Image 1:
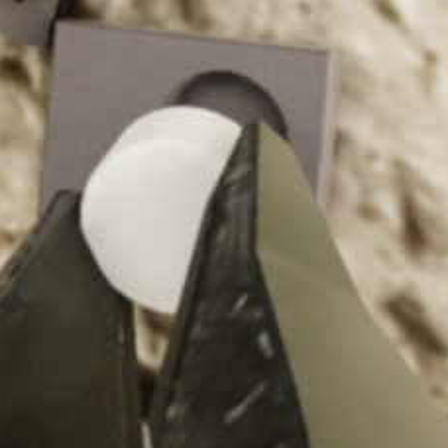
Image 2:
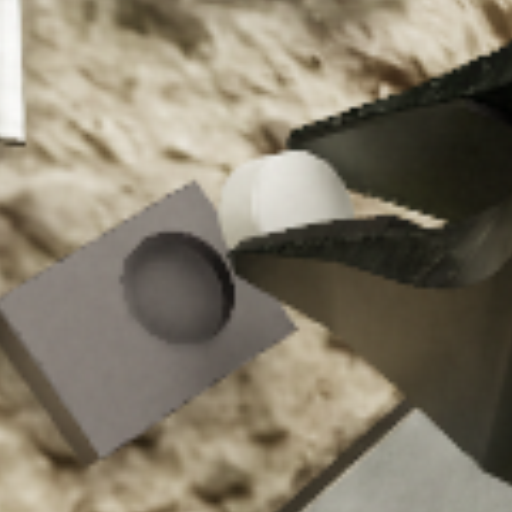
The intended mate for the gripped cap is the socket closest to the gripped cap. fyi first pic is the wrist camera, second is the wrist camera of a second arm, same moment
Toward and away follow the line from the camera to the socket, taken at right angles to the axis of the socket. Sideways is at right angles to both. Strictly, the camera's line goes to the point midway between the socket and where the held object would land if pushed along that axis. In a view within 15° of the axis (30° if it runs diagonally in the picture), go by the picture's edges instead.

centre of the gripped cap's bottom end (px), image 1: (190, 186)
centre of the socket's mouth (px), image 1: (219, 140)
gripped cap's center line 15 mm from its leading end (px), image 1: (169, 231)
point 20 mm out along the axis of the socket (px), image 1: (192, 154)
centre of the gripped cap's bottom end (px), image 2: (268, 220)
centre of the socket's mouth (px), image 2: (179, 287)
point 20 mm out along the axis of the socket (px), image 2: (203, 268)
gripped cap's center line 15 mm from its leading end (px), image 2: (306, 212)
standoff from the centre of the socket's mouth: 48 mm
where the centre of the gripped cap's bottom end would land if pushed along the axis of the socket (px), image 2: (202, 269)
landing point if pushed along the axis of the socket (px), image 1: (257, 143)
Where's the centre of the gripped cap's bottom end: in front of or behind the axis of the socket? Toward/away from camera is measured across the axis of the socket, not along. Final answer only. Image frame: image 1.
in front
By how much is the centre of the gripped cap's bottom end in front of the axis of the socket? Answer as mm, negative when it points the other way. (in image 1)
8
